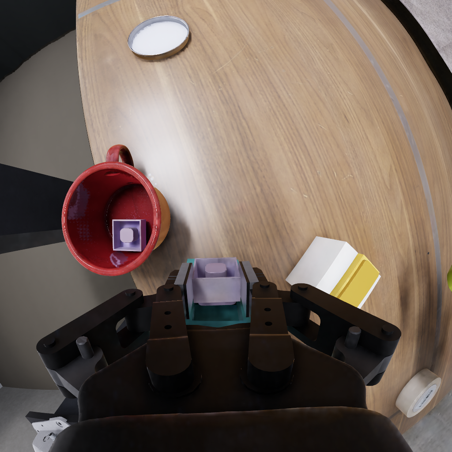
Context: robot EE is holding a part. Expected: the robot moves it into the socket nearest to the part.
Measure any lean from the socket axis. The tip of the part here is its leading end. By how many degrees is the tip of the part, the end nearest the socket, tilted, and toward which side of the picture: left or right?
4° to the right

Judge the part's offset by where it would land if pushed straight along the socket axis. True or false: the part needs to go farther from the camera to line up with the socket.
False
